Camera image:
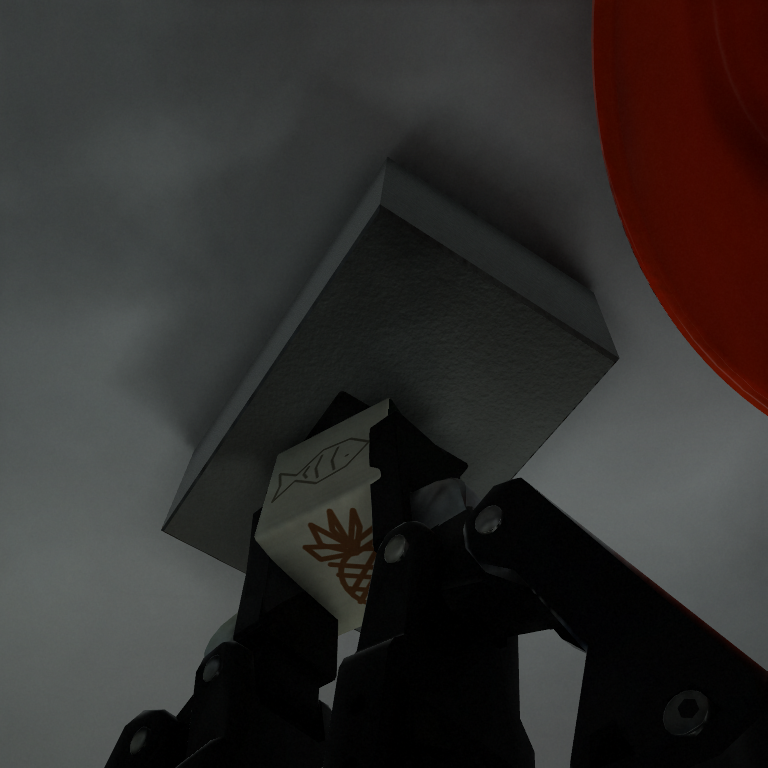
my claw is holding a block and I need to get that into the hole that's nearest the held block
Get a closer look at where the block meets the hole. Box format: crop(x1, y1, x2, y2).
crop(220, 250, 570, 600)
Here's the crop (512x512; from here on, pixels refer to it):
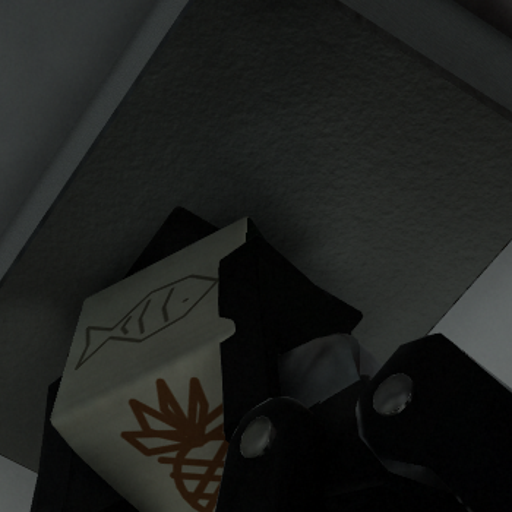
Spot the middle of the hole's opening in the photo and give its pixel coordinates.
(212, 337)
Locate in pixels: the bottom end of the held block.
(216, 329)
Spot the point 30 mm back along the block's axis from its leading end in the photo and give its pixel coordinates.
(201, 452)
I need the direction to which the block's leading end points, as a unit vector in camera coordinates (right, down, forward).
[0.06, -0.47, 0.88]
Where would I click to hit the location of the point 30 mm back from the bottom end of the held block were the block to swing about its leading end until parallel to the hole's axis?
(203, 455)
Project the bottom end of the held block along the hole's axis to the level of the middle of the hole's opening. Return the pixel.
(217, 325)
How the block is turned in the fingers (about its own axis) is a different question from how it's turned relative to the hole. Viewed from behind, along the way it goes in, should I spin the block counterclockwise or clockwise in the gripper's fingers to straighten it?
counterclockwise
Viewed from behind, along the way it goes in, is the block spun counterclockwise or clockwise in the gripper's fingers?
clockwise
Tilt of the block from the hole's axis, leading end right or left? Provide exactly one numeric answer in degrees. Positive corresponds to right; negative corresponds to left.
1
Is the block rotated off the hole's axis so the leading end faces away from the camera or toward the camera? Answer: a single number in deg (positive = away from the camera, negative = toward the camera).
1
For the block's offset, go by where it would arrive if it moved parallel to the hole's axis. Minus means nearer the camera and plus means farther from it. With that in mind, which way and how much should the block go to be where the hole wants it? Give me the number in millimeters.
+2.4 mm
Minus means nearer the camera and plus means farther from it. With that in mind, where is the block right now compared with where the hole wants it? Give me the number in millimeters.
-2.4 mm
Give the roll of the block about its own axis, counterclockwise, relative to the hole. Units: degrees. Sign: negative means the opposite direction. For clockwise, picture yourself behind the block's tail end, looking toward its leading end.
-25
